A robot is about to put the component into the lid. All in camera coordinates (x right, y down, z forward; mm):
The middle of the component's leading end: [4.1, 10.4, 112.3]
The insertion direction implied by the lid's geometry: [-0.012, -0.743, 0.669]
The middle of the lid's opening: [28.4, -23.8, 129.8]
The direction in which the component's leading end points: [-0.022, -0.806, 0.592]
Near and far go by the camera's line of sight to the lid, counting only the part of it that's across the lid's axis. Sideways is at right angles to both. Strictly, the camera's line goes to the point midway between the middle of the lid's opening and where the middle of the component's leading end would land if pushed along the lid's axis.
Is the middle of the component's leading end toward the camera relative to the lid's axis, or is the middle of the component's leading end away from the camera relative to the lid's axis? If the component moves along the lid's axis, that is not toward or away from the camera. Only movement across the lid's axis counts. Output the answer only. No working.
away

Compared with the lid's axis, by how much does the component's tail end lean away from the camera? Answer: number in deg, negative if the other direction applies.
5.7

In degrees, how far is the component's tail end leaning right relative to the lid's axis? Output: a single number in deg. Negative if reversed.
-0.6

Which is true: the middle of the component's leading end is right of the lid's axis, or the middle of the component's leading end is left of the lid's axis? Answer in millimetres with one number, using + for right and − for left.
-26
